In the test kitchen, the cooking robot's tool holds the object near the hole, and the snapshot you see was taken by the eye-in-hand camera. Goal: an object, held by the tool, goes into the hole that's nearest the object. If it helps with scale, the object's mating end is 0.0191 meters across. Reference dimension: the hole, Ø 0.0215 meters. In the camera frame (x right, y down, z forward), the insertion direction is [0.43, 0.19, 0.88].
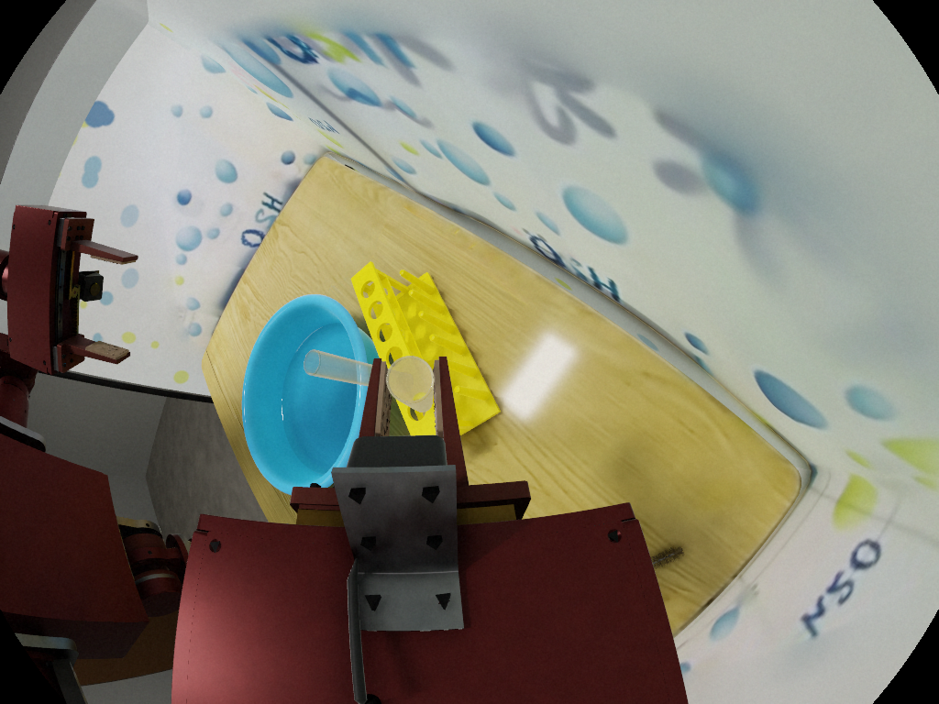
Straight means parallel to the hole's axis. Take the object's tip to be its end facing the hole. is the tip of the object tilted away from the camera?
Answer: yes
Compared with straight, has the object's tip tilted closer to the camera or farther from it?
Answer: Farther from the camera.
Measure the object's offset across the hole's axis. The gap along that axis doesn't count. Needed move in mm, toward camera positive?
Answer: -11.8 mm
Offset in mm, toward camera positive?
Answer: 11.8 mm
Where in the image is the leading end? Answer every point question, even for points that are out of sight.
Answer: [422, 402]
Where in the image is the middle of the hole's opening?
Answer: [416, 409]
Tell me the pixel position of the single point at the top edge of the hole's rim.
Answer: [417, 398]
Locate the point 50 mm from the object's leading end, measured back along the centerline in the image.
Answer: [420, 399]
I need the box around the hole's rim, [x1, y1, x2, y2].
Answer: [407, 398, 425, 420]
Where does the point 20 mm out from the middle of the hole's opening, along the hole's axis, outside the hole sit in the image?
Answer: [404, 408]
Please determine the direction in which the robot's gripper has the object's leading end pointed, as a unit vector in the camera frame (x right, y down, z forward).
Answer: [-0.10, 0.18, 0.98]
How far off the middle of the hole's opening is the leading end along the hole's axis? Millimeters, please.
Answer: 9.6 mm
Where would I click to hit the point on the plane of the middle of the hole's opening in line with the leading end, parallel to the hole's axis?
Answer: [427, 403]
